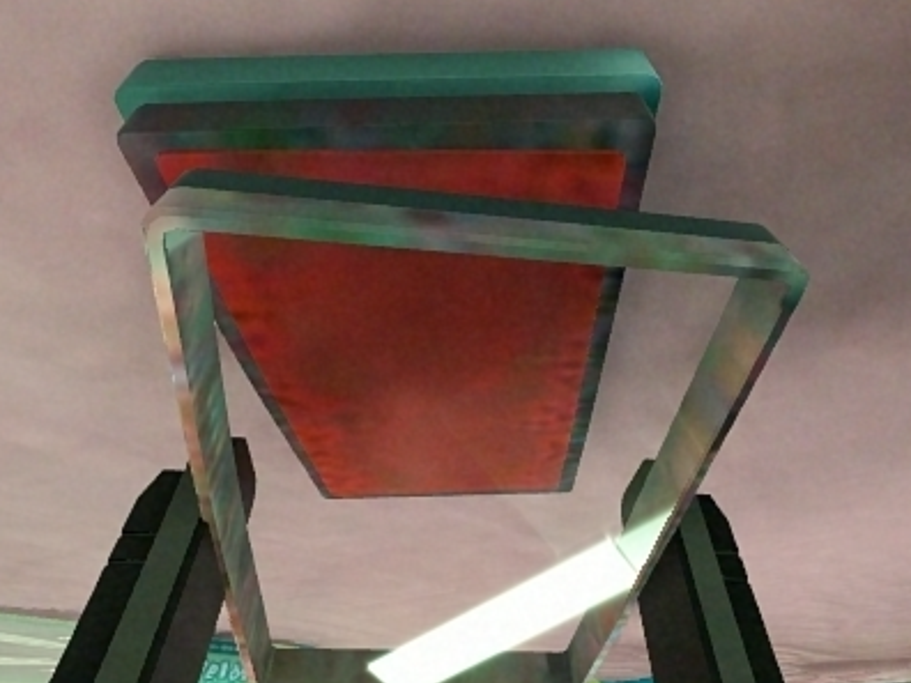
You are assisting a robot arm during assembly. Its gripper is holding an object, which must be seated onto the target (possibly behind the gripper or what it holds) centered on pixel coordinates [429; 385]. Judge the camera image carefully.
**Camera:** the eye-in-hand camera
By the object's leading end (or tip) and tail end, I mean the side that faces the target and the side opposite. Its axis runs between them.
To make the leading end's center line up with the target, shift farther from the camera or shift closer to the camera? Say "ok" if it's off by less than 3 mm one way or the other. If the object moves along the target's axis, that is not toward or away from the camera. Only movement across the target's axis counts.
closer

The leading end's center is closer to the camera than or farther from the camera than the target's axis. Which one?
farther

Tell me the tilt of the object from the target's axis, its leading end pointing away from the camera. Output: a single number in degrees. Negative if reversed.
12

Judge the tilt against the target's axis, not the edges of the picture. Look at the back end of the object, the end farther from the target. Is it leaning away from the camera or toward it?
Toward it

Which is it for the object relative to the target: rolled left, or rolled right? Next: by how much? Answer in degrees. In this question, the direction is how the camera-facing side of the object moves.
8° right

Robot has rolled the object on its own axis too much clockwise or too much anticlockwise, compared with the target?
clockwise

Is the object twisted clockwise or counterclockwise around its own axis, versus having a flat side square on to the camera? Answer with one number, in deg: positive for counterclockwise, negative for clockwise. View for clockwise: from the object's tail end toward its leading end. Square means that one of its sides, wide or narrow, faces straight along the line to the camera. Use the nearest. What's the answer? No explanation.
-4

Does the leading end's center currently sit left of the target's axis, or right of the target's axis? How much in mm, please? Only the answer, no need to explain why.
4.2 mm right

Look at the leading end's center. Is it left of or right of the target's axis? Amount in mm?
4.2 mm right
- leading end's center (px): (445, 503)
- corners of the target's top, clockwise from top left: (101, 129), (673, 124), (570, 496), (317, 504)
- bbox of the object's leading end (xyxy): [160, 163, 781, 656]
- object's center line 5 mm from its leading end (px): (445, 529)
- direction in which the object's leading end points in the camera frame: [-0.06, -0.54, 0.84]
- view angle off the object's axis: 57°
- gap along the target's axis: 21.3 mm
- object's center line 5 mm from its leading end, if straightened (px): (444, 531)
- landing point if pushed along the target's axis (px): (448, 400)
